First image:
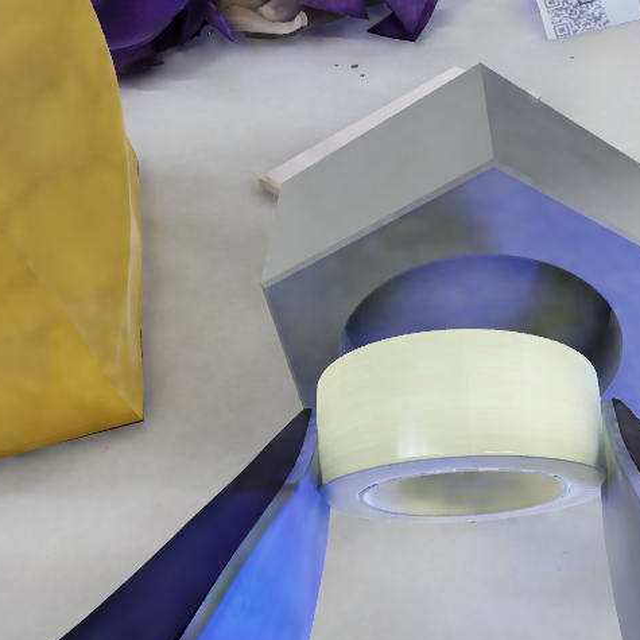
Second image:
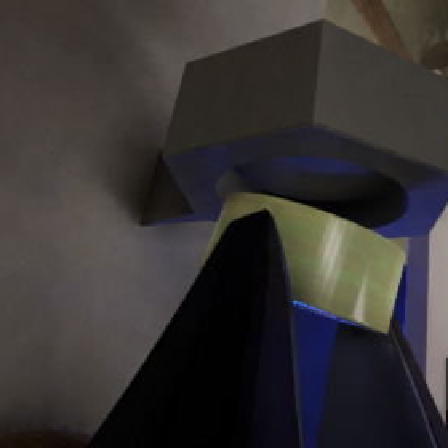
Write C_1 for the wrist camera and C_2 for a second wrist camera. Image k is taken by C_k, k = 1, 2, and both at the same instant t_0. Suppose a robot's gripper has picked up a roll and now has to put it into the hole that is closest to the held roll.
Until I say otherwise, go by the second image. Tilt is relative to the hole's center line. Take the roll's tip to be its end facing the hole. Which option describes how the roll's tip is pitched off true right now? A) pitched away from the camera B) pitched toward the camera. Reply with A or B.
B
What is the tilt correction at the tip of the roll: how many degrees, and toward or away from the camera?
9.2° away from the camera
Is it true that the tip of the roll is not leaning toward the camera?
No
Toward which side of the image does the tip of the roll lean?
Right
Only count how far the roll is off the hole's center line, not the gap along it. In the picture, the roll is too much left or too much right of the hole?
Too much right
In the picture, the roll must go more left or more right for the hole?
More left
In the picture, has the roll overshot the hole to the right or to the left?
It has overshot to the right.
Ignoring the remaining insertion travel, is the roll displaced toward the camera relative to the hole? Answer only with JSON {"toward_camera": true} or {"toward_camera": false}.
{"toward_camera": true}
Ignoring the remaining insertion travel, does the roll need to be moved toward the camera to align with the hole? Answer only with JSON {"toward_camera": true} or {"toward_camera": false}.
{"toward_camera": false}
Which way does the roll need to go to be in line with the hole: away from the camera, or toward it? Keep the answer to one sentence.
It needs to go away from the camera.
